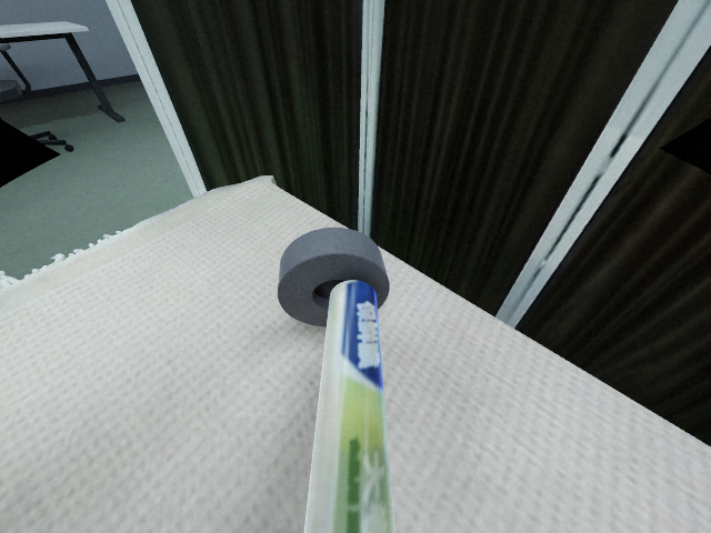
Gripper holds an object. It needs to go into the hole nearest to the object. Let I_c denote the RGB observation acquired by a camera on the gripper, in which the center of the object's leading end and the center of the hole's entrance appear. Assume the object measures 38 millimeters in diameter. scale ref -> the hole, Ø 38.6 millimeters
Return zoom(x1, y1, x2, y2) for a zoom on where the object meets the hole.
zoom(210, 220, 520, 530)
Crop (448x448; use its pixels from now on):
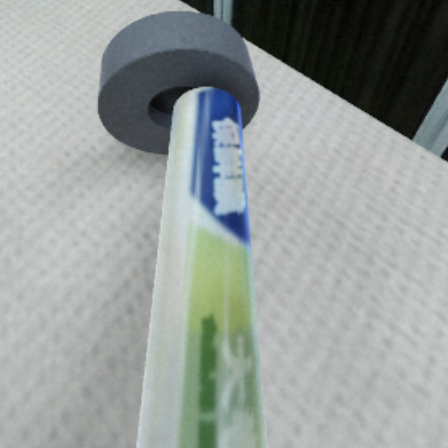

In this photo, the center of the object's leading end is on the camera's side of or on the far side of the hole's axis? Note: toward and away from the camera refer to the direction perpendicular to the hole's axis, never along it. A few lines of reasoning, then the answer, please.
Leading end at (207, 111), hole at (180, 109)
Gap along the axis ≈ 9.1 mm
Pushed straight in, it lands at (205, 99)
Its miss has a component of 6.6 px towards the camera
Scale that way ≈ 1.11 px/mm
Offset = 6.6 / 1.11 = 5.9 mm
So: Camera's side

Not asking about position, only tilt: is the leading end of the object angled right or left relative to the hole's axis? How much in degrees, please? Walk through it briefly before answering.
Leading end at (207, 111)
50 mm back along its center line: (205, 183)
If it were straight, that would be at (219, 190)
The difference has a component of 12.5 px left
At about 2.1 px/mm, that's 12.5 / 2.1 = 6.0 mm
Its rear end leans asin(6.0 / 50) = 7° that way, so its leading end points right
So: Right, 7 degrees

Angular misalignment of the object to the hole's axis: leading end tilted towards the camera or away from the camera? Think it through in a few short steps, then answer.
Leading end at (207, 111)
50 mm back along its center line: (205, 183)
If it were straight, that would be at (219, 190)
The difference has a component of 7.5 px towards the camera
At about 1.07 px/mm, that's 7.5 / 1.07 = 7.0 mm
Its rear end leans asin(7.0 / 50) = 8° that way, so its leading end points away from the camera
So: Away
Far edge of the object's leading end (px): (208, 134)
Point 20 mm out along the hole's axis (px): (183, 136)
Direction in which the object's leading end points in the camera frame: [0.00, -0.60, 0.80]
